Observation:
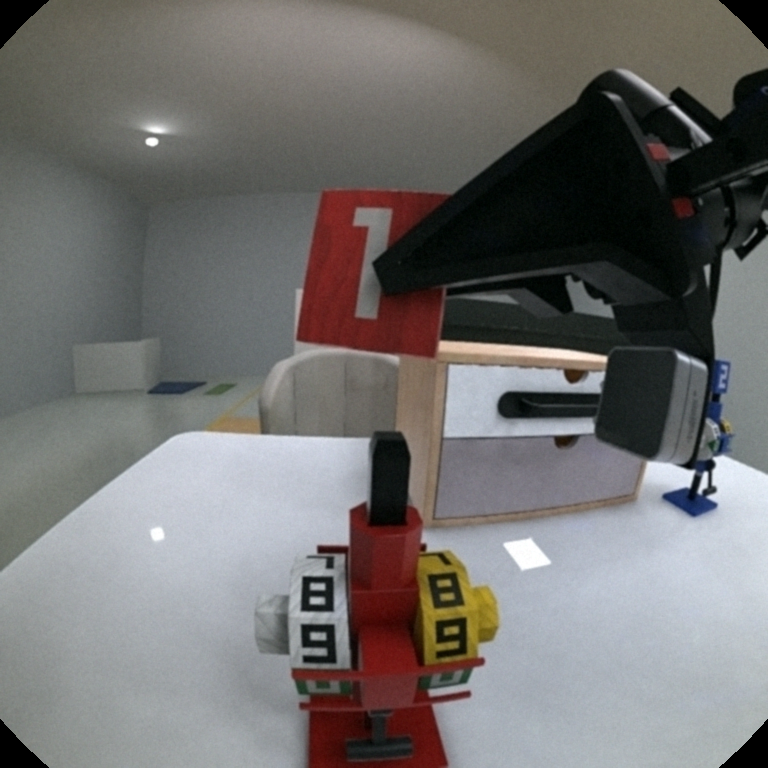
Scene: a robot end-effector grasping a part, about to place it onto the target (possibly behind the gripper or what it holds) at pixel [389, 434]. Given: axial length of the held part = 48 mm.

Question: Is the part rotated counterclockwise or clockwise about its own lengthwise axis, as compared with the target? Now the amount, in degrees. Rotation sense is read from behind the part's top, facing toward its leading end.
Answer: clockwise, 13°
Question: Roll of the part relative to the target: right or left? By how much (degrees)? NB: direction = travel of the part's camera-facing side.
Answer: left, 13°
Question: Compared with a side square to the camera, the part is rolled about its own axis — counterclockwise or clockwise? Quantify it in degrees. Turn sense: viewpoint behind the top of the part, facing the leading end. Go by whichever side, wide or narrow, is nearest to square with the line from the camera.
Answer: clockwise, 13°
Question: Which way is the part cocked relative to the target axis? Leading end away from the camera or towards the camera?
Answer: towards
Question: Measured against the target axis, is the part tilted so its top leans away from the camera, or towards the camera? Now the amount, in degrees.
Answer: away, 7°
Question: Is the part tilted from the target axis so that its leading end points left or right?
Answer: left
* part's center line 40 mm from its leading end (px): (387, 225)
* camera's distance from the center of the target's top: 10.9 cm
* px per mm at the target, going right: 3.2
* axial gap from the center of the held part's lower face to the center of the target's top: 25.7 mm
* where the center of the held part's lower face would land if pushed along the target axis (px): (366, 433)
